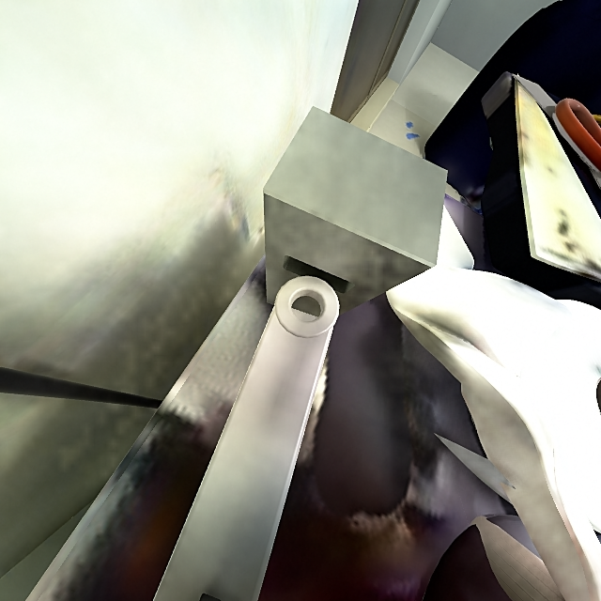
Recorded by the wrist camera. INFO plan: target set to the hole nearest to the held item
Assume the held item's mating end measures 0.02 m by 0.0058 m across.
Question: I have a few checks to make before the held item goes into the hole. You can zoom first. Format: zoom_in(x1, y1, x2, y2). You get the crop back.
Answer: zoom_in(140, 200, 480, 540)
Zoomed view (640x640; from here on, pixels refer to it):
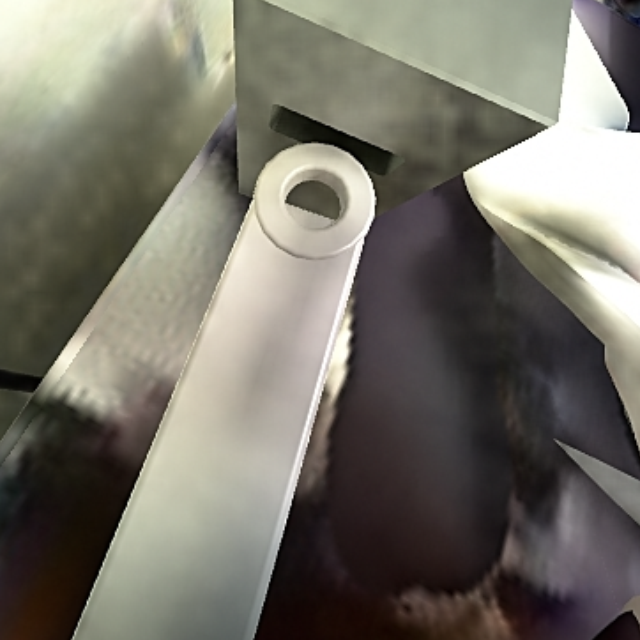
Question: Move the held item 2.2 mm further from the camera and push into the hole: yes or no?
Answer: No. That move goes the wrong way. Turn the held item 7.9° clockwise, as seen from its rear end. Move the held item 2.2 mm nearer to the camera. Then guide it straight in.
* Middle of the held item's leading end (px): x=331, y=151
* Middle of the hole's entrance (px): x=333, y=142
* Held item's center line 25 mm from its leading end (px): x=283, y=289
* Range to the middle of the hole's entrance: 5.8 cm
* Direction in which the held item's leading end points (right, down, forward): [0.33, -0.89, 0.32]
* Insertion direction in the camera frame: [0.34, -0.88, 0.32]
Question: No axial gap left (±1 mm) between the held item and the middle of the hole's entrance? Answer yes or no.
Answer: Yes
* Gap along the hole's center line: 0.5 mm
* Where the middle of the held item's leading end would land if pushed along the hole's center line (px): x=332, y=148
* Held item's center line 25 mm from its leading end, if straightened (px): x=280, y=288
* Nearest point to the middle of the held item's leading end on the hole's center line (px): x=332, y=145
